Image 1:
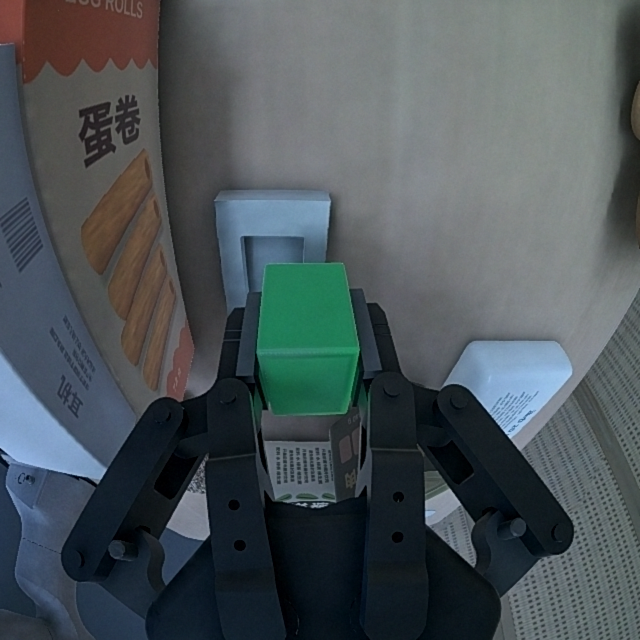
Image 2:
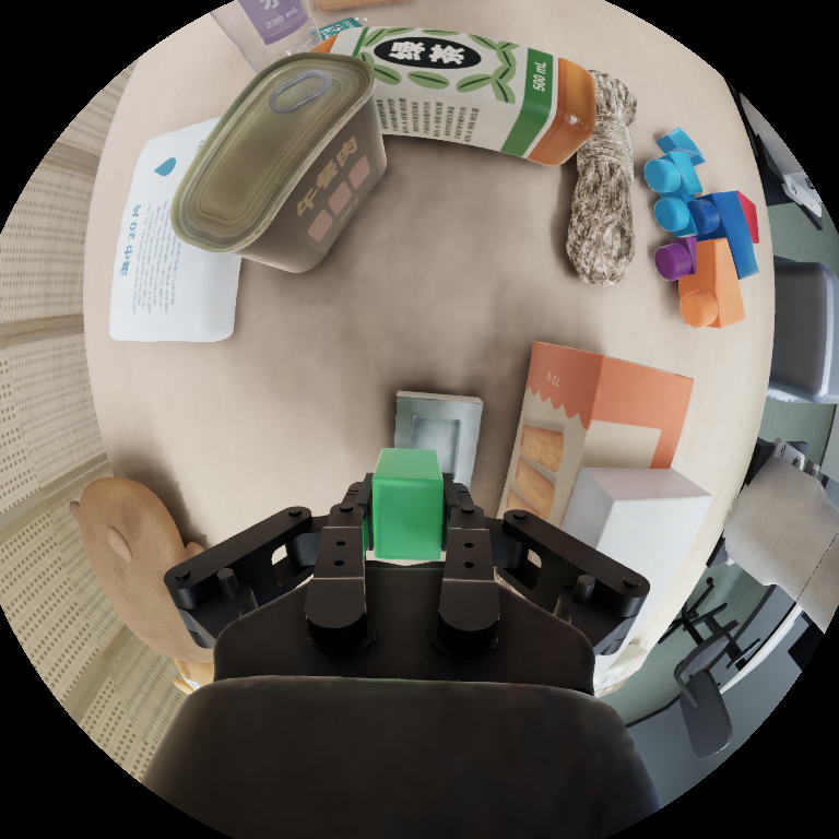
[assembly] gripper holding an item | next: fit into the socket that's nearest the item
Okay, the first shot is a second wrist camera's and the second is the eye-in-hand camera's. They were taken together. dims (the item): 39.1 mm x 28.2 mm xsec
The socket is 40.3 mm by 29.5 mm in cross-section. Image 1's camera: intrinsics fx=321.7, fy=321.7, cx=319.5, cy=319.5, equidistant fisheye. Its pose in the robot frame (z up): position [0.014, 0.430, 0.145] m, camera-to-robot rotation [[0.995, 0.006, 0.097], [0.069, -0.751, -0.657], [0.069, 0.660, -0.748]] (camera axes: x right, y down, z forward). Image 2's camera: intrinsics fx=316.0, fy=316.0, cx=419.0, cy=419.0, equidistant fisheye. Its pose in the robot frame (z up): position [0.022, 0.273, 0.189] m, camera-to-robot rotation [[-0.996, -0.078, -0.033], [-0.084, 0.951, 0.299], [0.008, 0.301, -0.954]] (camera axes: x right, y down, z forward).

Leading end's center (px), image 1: (304, 301)
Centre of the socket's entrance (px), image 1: (272, 273)
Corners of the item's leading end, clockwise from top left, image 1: (264, 262), (344, 260), (337, 332), (273, 334)
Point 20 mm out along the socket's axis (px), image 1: (270, 298)
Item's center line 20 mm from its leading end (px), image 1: (306, 340)
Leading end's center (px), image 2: (409, 483)
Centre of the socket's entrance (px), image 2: (434, 449)
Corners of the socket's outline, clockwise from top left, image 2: (412, 415), (463, 419), (454, 480), (407, 477)
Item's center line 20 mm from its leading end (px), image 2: (408, 501)
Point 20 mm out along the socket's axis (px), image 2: (436, 463)
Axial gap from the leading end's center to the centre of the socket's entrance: 31.3 mm
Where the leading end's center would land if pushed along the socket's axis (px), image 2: (410, 458)
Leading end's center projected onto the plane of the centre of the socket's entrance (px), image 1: (302, 260)

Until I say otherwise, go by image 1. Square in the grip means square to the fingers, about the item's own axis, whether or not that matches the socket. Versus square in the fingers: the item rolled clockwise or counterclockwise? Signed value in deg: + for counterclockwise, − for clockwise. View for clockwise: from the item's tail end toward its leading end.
-1

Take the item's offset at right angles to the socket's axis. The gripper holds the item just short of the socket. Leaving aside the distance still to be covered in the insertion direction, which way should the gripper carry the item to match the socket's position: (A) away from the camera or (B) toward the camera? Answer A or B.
A

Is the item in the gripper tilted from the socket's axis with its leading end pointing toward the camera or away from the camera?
Toward

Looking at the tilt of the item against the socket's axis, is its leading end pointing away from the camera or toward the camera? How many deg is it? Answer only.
6° toward

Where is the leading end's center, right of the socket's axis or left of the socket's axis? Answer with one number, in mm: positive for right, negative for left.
14.1

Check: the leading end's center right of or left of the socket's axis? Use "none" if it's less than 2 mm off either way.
Right

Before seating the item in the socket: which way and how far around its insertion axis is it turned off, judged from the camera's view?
counterclockwise 3°
